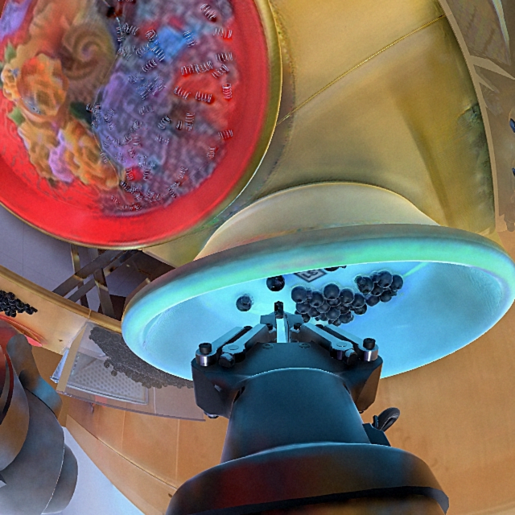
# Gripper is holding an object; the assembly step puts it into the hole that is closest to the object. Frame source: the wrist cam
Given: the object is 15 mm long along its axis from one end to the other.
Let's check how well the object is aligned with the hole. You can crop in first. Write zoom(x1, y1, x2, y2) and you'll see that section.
zoom(240, 250, 340, 350)
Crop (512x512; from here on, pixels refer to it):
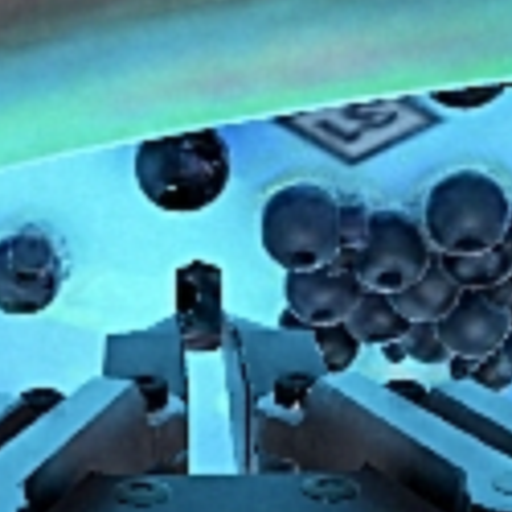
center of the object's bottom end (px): (197, 262)
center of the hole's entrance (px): (183, 197)
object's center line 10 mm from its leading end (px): (199, 314)
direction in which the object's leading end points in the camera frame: [0.01, -0.81, 0.59]
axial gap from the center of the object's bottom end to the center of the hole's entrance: 14.6 mm
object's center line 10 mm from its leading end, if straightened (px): (199, 314)
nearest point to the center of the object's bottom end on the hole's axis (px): (186, 269)
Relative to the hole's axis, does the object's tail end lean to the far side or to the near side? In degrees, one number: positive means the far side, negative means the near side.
0.4
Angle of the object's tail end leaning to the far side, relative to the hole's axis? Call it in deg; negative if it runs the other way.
0.4
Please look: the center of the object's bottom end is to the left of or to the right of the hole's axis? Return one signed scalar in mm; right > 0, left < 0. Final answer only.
2.0
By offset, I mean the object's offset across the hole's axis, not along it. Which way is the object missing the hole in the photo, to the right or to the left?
It's missing it to the right.
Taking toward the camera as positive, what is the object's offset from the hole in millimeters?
2.4 mm
